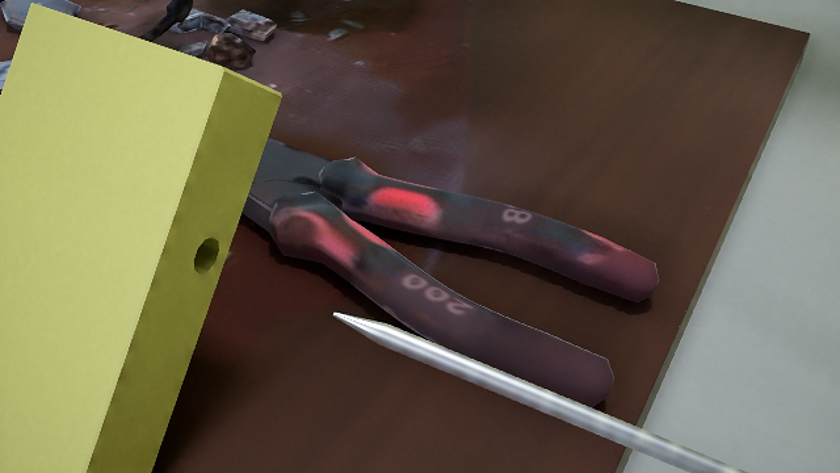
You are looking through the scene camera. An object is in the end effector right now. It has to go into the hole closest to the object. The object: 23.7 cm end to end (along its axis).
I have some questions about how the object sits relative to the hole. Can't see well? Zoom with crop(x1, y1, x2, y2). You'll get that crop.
crop(90, 80, 400, 390)
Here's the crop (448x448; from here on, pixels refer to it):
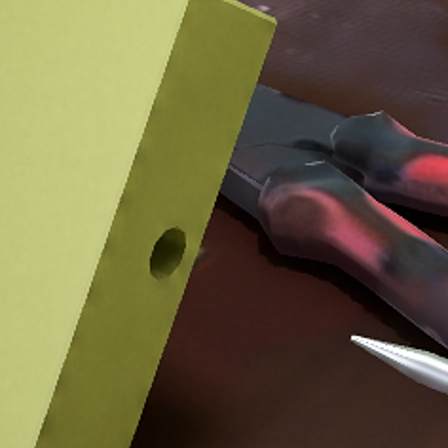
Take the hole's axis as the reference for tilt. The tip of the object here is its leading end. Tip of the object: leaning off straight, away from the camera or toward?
Toward
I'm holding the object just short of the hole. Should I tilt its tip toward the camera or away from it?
Away from the camera.
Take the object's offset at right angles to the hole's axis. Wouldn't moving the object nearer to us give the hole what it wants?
Yes
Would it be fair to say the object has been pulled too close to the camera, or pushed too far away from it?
pushed
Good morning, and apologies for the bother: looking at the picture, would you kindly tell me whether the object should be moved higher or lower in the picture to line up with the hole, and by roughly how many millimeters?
Higher, by 1 mm
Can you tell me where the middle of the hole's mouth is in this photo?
(168, 253)
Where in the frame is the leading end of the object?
(351, 337)
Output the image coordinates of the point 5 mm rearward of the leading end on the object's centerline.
(384, 351)
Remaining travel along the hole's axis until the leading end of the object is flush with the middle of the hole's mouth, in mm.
31 mm
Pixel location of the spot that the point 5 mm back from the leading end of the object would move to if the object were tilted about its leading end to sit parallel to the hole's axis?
(381, 350)
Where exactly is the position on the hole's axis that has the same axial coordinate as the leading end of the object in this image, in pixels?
(349, 330)
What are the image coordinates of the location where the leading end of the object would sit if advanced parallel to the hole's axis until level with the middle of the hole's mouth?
(170, 260)
